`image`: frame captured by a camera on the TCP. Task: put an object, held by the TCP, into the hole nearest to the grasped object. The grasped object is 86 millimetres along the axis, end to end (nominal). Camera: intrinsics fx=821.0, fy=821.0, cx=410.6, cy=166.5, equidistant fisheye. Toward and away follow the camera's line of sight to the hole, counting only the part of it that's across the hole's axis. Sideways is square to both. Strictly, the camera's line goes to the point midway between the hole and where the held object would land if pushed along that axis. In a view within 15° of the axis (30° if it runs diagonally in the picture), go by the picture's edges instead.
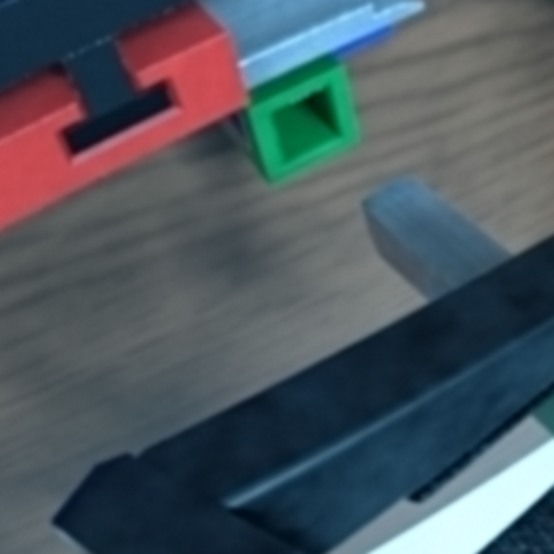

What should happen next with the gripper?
Swing the object's back end 3° left, pivoting on its leading end. Move the object 9 mm toward the camera. Then guide it straight in.
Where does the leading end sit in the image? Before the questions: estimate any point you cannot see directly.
(383, 205)
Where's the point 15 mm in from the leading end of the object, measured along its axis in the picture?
(424, 240)
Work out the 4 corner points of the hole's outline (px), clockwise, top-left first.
(269, 114), (329, 85), (341, 138), (284, 166)
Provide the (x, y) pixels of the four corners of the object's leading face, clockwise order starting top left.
(358, 200), (400, 174), (407, 211), (367, 236)
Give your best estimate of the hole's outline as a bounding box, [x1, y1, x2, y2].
[269, 85, 341, 166]
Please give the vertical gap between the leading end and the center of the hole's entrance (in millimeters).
27
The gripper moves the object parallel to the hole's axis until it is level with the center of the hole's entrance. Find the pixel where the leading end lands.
(325, 147)
